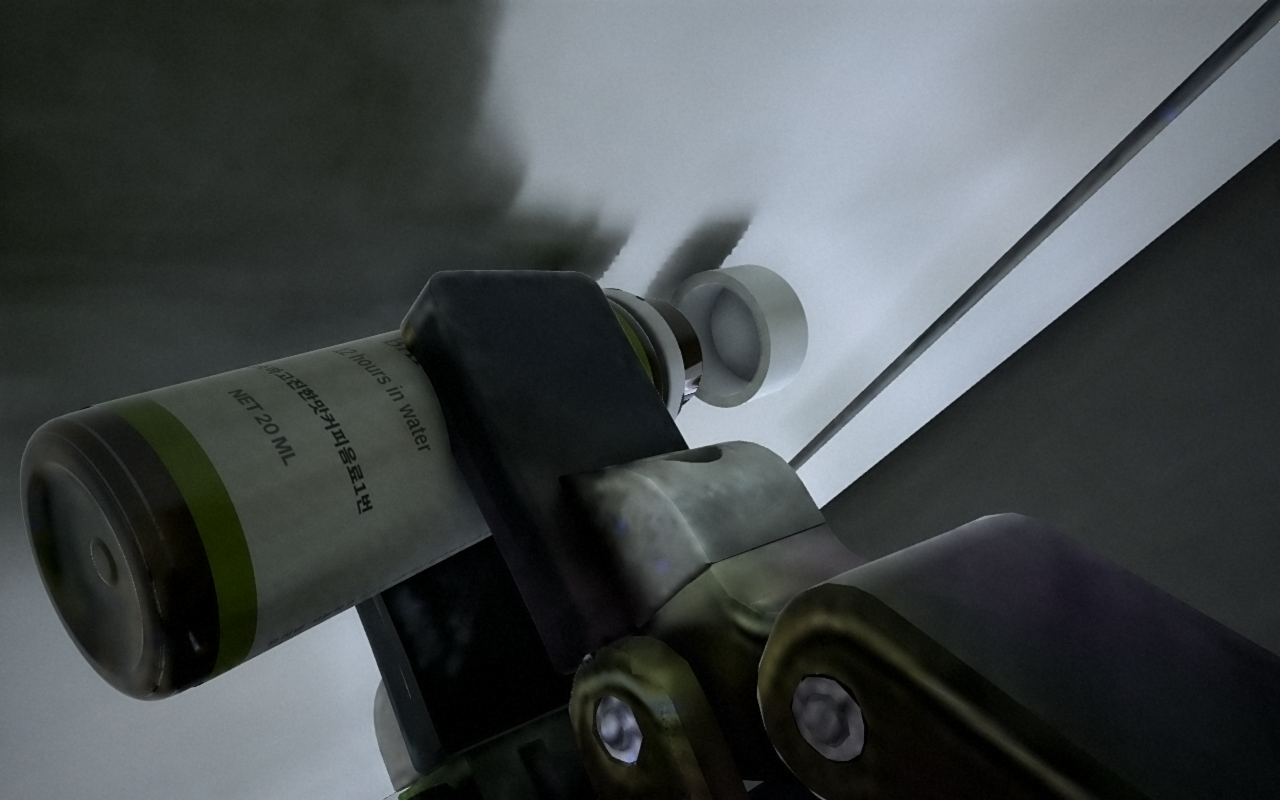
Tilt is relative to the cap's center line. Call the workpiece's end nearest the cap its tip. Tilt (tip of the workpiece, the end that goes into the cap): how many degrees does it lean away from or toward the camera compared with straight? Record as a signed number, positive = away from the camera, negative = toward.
8°

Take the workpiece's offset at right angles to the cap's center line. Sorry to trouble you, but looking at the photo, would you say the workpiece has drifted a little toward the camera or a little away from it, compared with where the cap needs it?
toward

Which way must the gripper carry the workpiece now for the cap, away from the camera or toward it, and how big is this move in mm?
Away from the camera, 3.1 mm.

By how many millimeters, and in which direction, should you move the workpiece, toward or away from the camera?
3.1 mm away from the camera

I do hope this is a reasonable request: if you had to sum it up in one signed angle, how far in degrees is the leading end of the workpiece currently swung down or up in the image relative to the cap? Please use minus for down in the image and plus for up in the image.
+3°

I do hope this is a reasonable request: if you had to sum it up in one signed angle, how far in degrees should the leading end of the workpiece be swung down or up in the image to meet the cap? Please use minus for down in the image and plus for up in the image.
-3°
